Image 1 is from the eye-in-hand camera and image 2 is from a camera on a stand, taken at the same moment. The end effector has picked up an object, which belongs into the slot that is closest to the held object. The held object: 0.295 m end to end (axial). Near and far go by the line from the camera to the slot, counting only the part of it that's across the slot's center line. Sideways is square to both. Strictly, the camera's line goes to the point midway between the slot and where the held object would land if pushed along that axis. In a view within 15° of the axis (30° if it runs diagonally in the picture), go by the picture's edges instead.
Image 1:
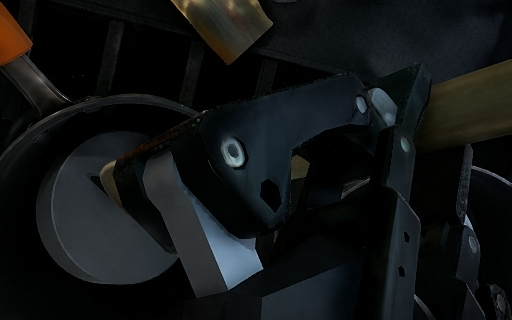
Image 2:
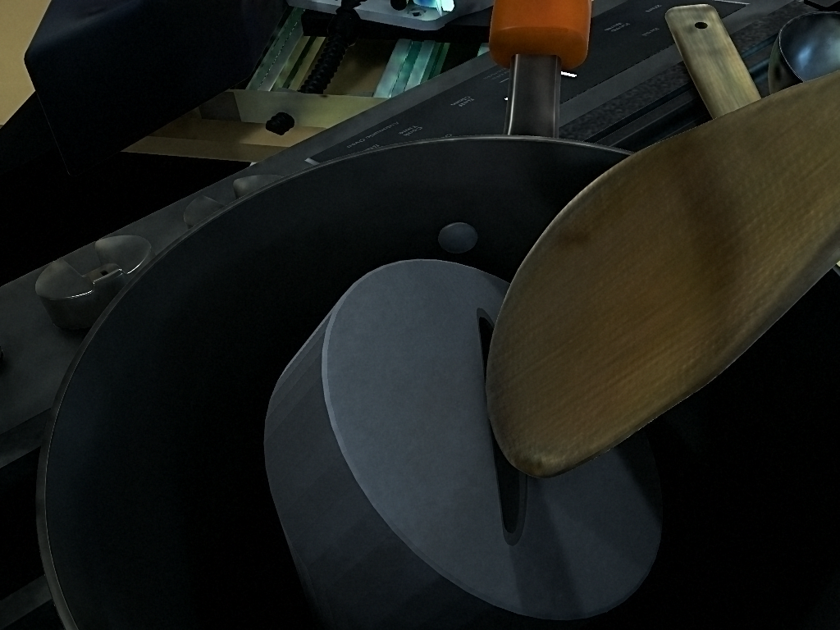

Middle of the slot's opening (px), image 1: (129, 205)
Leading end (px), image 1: (123, 206)
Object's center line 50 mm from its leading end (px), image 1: (169, 194)
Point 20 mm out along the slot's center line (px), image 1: (144, 202)
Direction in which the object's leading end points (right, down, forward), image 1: [-0.67, 0.20, 0.71]
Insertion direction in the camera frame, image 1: [-0.61, 0.17, 0.77]
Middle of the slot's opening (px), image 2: (506, 419)
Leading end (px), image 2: (493, 402)
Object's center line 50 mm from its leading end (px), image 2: (655, 284)
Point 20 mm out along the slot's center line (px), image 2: (559, 371)
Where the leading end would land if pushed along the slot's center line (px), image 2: (492, 404)
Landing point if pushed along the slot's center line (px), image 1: (122, 206)

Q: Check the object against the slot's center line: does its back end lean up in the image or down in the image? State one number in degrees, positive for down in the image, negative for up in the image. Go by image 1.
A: -1

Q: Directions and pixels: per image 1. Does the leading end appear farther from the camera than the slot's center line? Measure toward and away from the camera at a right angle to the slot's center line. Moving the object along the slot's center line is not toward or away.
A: No

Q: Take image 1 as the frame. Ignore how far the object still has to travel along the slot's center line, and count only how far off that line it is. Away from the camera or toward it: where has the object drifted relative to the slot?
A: Toward it

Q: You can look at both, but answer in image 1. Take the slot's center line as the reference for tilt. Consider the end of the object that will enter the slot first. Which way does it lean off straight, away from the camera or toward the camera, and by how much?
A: Toward the camera, 5°

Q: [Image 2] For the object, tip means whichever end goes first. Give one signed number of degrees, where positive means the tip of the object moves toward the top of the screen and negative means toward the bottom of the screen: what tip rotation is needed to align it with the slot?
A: -5
